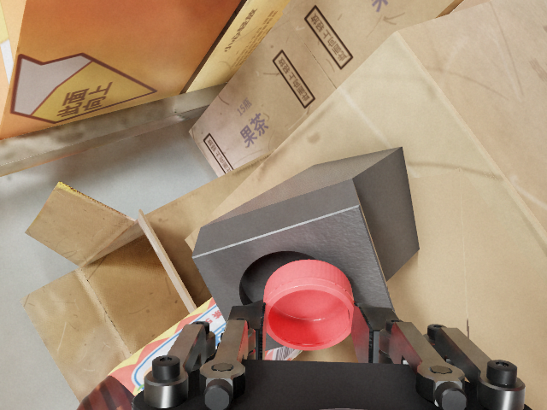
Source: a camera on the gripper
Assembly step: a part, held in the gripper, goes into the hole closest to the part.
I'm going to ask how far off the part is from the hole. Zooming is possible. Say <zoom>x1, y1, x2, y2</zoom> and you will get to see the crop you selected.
<zoom>160, 140, 430, 410</zoom>
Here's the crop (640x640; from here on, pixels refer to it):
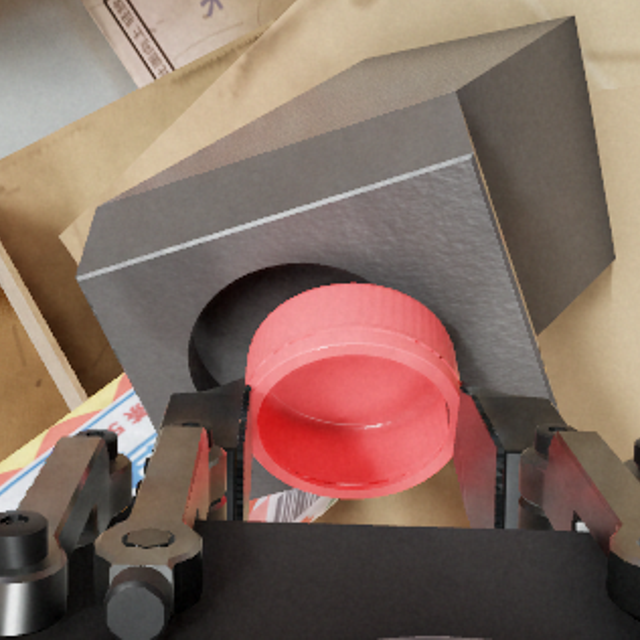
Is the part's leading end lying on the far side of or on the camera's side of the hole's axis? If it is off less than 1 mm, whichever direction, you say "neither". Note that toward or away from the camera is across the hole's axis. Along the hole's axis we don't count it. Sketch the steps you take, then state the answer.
Leading end at (350,356), hole at (301,359)
Gap along the axis ≈ 3.7 mm
Pushed straight in, it lands at (349,344)
Its miss has a component of 13.4 px towards the camera
Scale that way ≈ 4.21 px/mm
Offset = 13.4 / 4.21 = 3.2 mm
So: camera's side
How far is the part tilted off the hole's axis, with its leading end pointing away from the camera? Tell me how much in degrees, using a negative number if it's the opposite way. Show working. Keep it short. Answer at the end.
If it were straight, the part would be seen about 37° from end-on
It's seen about 44° from end-on
Its rear end leans 44 - 37 = 7° away from the camera, so its leading end points towards the camera
So: -7
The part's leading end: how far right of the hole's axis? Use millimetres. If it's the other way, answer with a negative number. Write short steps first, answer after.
Leading end at (350,356), hole at (301,359)
Gap along the axis ≈ 3.7 mm
Pushed straight in, it lands at (349,344)
Its miss has a component of 49.1 px right
Scale that way ≈ 5.16 px/mm
Offset = 49.1 / 5.16 = 9.5 mm
So: 9.5
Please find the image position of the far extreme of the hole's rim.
(305,447)
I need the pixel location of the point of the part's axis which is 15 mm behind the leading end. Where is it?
(353,414)
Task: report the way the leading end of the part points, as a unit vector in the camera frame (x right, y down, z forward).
[0.02, -0.56, 0.83]
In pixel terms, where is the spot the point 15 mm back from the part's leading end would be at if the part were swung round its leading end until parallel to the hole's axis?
(353,406)
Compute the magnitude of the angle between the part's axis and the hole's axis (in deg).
7°
